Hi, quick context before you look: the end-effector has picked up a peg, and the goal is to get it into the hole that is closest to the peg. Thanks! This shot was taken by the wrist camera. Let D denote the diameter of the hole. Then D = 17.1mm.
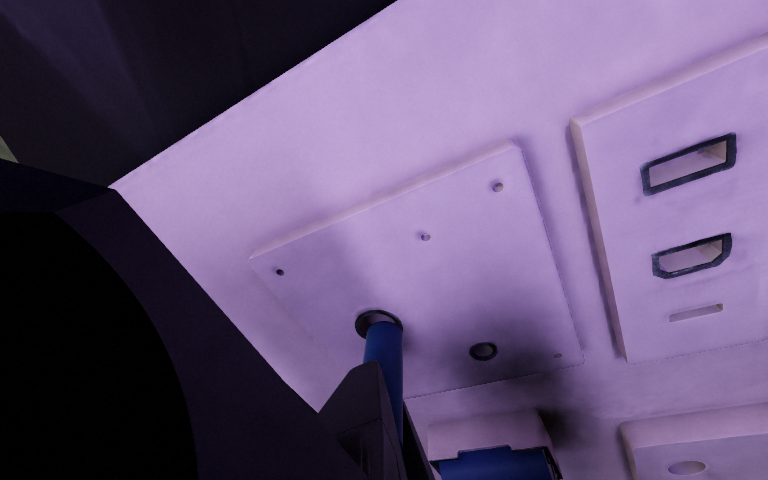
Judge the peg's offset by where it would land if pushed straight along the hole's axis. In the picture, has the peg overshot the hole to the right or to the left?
It has overshot to the right.

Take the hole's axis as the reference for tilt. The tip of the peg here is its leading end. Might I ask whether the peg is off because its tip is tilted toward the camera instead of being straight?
No
